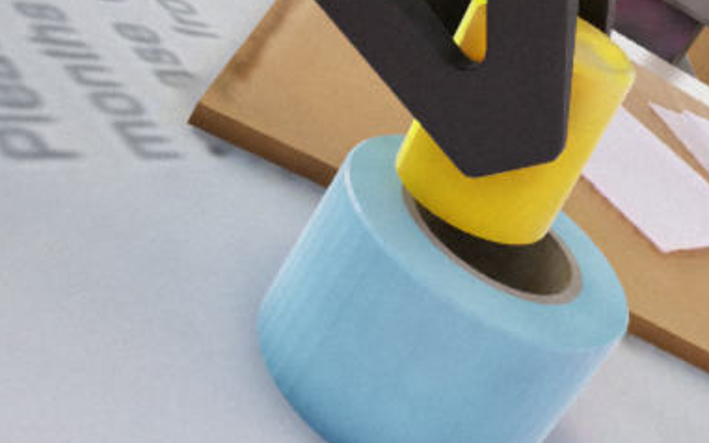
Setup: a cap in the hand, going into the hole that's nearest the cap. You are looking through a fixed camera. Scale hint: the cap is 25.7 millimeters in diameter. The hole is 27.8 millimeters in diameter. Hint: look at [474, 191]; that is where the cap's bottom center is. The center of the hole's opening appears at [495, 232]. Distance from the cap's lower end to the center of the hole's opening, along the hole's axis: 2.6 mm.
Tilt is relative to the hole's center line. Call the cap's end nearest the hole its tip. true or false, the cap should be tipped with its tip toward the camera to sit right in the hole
true
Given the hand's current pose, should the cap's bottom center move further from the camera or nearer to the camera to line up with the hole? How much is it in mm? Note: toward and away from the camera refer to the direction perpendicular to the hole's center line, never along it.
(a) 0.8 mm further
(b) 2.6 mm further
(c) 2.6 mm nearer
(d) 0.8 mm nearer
c
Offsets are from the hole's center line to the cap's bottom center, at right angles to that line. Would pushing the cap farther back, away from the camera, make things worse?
Yes
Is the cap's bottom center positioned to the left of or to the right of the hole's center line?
left
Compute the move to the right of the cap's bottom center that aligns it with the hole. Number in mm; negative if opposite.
6.2
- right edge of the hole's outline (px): [571, 282]
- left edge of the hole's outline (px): [418, 181]
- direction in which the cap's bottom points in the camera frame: [-0.46, 0.81, 0.36]
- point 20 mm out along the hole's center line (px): [565, 127]
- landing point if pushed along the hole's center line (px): [465, 204]
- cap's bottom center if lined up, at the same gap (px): [503, 219]
